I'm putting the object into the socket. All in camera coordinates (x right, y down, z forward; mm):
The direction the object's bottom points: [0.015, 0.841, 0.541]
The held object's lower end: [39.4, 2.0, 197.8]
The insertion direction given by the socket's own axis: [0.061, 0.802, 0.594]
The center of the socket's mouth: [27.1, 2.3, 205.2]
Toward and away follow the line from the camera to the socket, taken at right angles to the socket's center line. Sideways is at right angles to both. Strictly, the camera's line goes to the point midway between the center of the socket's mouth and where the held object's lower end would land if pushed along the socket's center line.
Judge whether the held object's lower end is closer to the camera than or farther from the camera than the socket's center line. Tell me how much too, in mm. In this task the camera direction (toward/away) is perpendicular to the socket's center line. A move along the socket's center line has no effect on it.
closer, 4 mm
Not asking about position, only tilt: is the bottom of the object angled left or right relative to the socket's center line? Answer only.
left
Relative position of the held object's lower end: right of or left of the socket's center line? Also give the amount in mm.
right, 13 mm
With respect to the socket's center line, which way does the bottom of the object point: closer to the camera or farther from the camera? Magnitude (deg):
closer, 4°
